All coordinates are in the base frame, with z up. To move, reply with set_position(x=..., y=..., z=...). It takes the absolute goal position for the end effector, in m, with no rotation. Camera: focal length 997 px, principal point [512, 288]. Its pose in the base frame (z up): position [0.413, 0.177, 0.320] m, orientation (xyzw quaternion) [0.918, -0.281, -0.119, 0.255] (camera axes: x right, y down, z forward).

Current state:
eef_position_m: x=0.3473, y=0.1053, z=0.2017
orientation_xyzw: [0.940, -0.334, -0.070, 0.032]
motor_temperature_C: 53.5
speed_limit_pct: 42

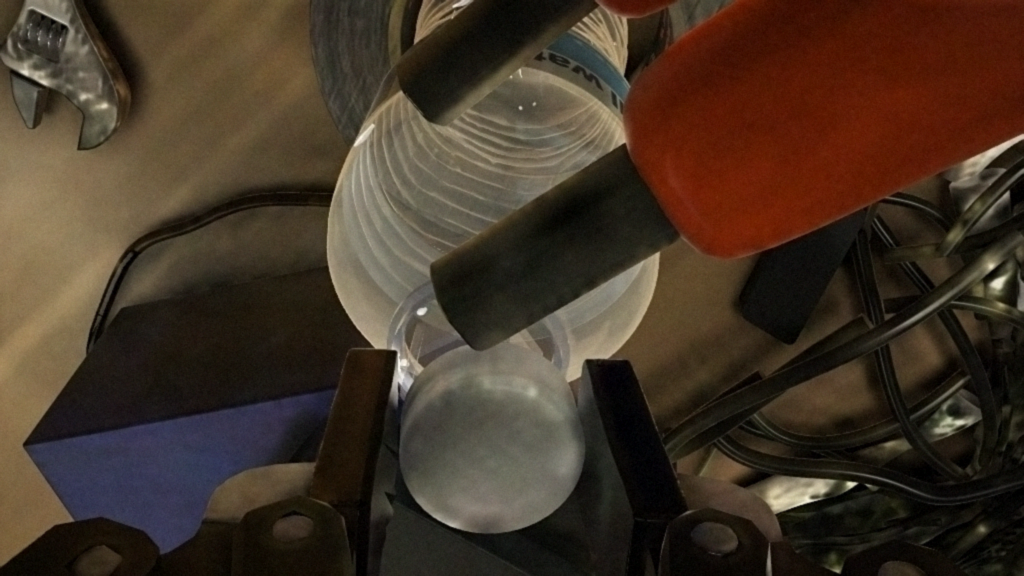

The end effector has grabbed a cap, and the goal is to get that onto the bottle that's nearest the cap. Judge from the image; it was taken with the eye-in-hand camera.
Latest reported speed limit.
42%
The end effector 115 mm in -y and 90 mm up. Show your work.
Now at x=0.3473, y=0.1053, z=0.2017
Move by x=0.0000, y=-0.1150, z=0.0900
x: 0.3473 + 0.0000 = 0.3473
y: 0.1053 - 0.1150 = -0.0097
z: 0.2017 + 0.0900 = 0.2917
Answer: set_position(x=0.3473, y=-0.0097, z=0.2917)
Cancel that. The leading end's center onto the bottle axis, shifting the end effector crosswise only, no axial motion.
set_position(x=0.3455, y=0.1089, z=0.2017)
